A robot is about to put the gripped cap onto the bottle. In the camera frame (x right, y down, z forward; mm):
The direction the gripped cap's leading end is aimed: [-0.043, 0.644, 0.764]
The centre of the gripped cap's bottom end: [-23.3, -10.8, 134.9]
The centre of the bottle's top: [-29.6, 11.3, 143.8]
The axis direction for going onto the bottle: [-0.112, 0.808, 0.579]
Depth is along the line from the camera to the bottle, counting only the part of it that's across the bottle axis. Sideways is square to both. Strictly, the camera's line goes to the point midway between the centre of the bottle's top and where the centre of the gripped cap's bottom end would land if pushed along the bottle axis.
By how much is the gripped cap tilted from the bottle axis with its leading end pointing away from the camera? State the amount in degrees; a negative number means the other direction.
+13.6
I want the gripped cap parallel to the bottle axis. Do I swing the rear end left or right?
right
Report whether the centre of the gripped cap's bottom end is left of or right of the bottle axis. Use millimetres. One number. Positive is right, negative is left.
+4.5
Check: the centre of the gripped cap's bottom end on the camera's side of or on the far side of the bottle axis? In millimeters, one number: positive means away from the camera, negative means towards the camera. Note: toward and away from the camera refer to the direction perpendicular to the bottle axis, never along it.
+5.1
